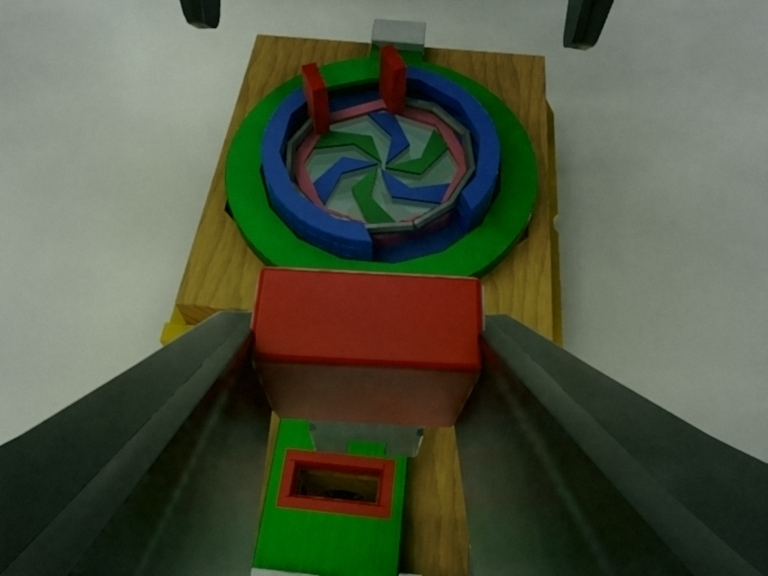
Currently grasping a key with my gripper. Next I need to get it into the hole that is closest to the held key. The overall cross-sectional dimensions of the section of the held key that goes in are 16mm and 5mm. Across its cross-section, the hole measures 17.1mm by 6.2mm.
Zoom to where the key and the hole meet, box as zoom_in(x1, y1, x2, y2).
zoom_in(180, 196, 560, 576)
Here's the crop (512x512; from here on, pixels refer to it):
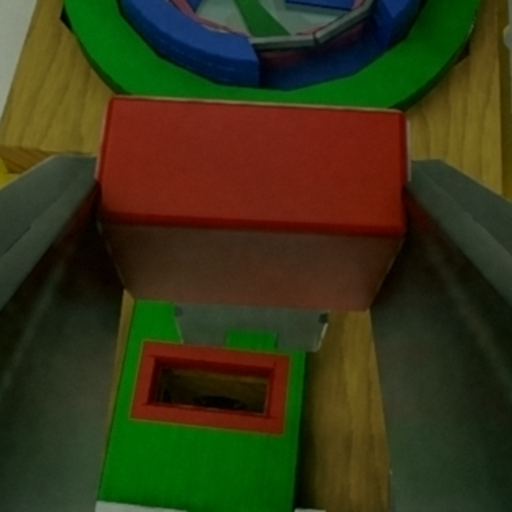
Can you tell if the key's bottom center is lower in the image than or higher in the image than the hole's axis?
Lower
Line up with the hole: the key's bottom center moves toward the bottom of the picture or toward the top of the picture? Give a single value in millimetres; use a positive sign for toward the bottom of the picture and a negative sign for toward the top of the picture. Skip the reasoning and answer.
-1.3
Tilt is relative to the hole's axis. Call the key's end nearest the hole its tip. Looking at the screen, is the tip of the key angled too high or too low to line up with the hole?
Too high
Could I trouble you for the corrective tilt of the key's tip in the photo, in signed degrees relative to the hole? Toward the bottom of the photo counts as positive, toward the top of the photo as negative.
+4.3°
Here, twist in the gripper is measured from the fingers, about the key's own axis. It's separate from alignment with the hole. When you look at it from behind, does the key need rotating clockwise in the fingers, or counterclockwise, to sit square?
counterclockwise
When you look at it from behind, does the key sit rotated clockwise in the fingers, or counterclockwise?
clockwise
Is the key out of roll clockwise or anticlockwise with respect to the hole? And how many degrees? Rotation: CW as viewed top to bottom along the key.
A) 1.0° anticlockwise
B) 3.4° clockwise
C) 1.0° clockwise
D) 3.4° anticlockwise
D
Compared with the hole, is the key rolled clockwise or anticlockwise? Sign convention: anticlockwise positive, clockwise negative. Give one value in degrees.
3.4
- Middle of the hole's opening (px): (211, 386)
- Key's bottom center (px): (251, 335)
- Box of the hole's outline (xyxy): [150, 358, 271, 414]
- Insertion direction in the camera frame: [-0.01, 0.51, 0.86]
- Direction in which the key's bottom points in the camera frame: [-0.03, 0.44, 0.90]
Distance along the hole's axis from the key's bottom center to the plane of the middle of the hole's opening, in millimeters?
Hard to tell when looking along the axis: about 21 to 36 mm. A side view would settle it.
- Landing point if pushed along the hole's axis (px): (254, 395)
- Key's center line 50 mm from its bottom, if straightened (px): (239, 125)
